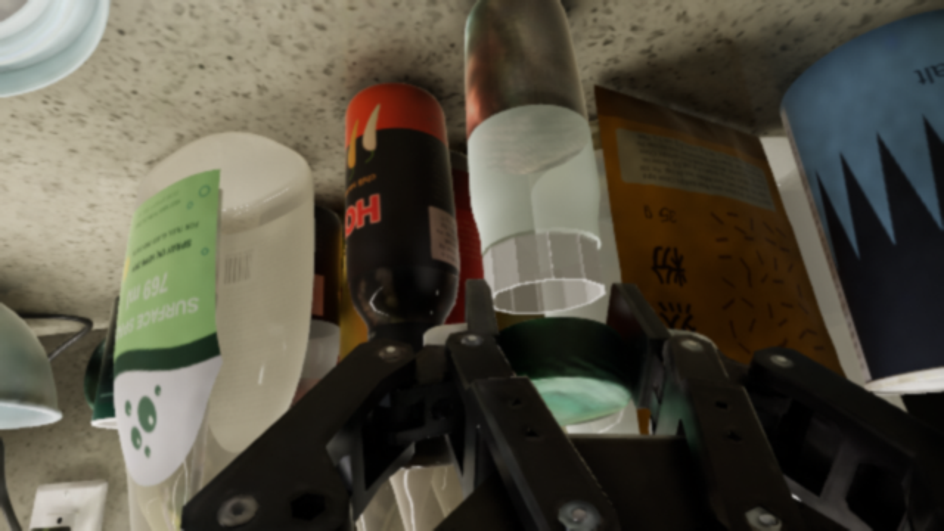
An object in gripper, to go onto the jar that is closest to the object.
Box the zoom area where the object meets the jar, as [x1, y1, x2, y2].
[410, 260, 620, 470]
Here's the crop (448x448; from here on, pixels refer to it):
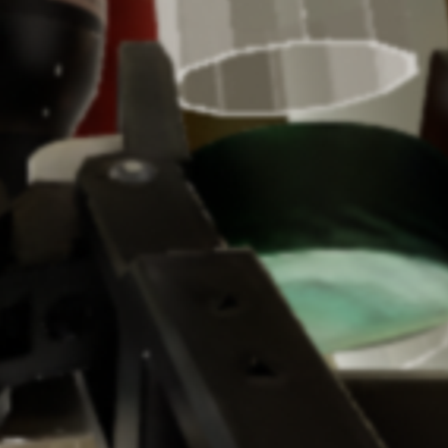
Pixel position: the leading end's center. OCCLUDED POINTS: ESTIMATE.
(305, 189)
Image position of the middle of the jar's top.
(290, 81)
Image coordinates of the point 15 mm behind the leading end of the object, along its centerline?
(315, 292)
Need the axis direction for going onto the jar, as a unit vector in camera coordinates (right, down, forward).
[-0.07, -0.93, 0.35]
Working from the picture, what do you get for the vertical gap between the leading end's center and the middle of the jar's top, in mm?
15 mm
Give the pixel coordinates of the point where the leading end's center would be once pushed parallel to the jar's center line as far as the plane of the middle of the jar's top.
(292, 87)
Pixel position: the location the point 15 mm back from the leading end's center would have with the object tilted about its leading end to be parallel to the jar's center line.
(318, 298)
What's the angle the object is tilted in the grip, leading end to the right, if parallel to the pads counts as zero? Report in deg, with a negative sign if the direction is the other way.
0
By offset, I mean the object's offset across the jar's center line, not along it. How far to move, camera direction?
3 mm toward the camera.
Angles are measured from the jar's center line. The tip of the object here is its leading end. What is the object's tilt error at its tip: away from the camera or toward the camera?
The tip is off by 14° away from the camera.
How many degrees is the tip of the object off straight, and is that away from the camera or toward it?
14°, away from the camera
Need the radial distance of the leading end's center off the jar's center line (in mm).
3 mm
